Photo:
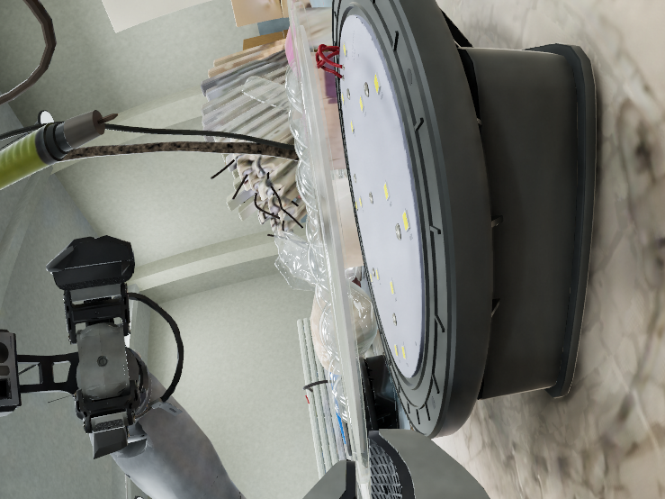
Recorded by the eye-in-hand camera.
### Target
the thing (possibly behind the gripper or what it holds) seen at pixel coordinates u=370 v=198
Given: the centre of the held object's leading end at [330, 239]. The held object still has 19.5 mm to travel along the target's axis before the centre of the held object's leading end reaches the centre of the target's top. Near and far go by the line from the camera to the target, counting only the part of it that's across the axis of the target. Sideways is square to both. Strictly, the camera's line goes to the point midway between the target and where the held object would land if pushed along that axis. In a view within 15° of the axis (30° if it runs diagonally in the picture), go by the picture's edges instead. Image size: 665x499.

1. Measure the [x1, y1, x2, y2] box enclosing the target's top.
[338, 15, 419, 378]
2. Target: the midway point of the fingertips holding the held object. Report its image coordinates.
[363, 463]
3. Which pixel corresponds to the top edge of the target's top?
[339, 33]
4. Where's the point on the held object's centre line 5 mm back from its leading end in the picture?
[317, 241]
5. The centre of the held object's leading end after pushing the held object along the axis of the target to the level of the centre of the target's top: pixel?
[376, 231]
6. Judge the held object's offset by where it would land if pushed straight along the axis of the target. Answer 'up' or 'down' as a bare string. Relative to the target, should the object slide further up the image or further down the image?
up
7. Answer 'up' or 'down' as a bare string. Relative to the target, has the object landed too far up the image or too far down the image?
down
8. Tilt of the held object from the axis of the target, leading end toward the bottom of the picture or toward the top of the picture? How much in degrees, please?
Down, 2°
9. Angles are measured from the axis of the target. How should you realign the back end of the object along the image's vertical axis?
Tilt it down
